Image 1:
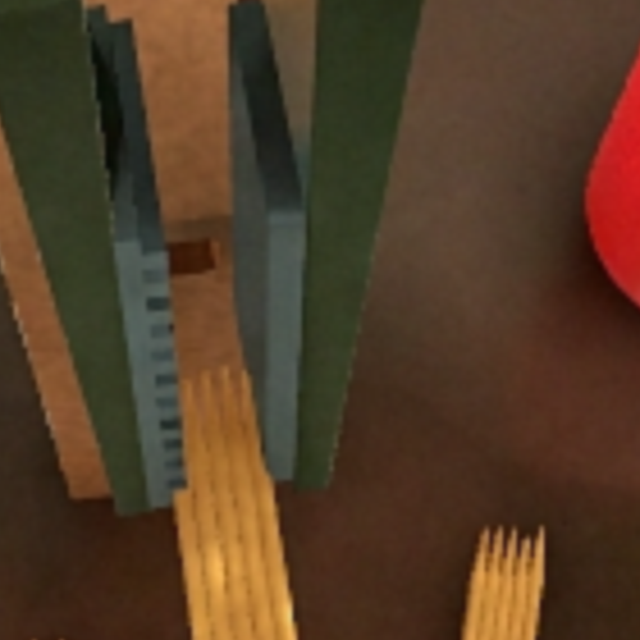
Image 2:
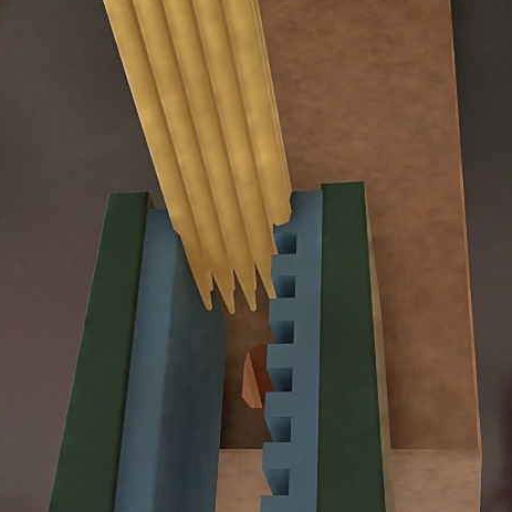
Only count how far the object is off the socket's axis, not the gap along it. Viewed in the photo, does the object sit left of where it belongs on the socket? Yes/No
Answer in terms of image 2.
Yes

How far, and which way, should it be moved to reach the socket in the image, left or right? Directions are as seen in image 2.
3.8 mm right
